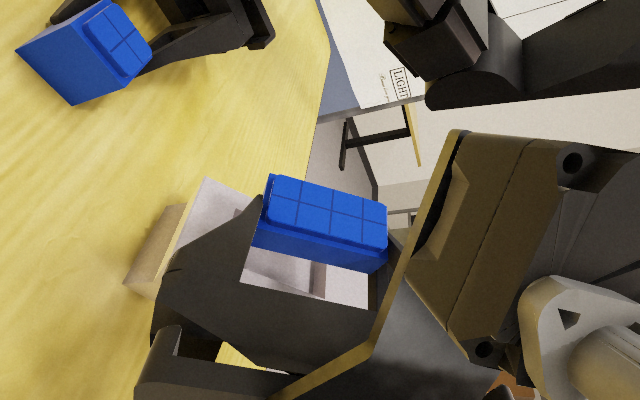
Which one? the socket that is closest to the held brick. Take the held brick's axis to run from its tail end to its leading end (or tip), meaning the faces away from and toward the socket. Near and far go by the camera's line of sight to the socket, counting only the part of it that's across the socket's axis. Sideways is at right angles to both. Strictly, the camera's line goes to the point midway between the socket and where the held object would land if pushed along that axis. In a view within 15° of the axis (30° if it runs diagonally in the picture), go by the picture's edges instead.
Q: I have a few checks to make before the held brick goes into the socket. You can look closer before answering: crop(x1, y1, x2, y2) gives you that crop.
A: crop(130, 110, 410, 390)
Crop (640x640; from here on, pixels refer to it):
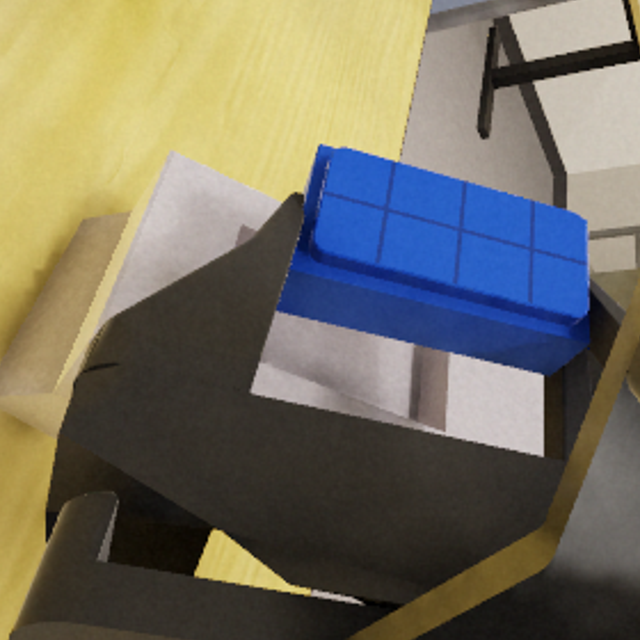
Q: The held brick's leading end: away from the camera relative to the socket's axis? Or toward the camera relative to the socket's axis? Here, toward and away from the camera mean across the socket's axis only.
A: toward
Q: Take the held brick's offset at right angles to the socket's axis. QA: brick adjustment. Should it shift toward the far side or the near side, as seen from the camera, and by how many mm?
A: Far side, 4.9 mm
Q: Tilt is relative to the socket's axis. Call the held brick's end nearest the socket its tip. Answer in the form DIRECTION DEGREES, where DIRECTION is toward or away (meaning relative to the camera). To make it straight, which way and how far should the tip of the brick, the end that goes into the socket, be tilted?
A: toward 15.1
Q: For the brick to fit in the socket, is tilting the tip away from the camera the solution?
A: No
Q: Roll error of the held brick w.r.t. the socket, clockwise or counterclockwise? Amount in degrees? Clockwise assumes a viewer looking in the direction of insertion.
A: counterclockwise, 0.9°
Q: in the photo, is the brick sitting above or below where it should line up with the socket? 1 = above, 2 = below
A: 2
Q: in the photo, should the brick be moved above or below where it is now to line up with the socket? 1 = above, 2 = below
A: 1
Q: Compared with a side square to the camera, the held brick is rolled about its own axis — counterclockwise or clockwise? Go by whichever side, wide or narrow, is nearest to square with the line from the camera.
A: counterclockwise
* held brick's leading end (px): [424, 282]
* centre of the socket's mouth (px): [344, 328]
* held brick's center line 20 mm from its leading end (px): [454, 239]
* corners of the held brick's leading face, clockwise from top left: [302, 191], [552, 259], [550, 377], [273, 311]
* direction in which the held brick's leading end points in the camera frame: [-0.32, 0.53, 0.78]
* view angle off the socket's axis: 40.7°
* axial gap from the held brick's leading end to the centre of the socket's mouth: 37.6 mm
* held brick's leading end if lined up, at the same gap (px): [423, 259]
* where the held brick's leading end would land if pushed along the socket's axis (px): [343, 350]
